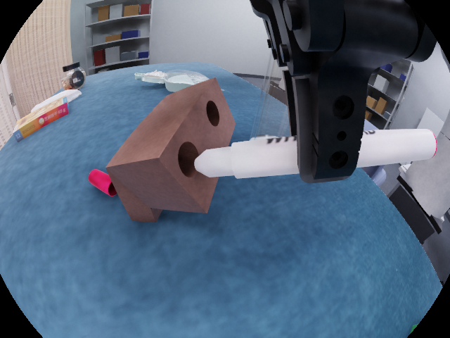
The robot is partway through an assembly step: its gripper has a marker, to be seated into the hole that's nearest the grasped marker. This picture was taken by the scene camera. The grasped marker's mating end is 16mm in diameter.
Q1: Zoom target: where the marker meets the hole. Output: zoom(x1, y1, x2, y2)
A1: zoom(140, 40, 320, 220)
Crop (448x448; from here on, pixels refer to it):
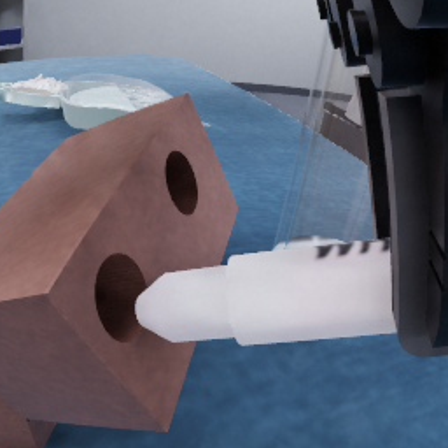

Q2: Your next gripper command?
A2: Swing the marker's back end 8° towards the camera, pivoting on its leading end. Shift the marker 2.9 mm up in the image and 2.8 mm towards the camera. Then slide it straight in.
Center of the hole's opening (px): (123, 297)
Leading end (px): (142, 310)
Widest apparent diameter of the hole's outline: 90 px
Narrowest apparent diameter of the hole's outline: 53 px
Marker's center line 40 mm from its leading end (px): (355, 287)
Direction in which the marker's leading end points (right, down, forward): [-0.95, 0.09, 0.30]
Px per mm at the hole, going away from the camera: 3.1
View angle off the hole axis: 53°
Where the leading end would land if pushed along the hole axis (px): (133, 311)
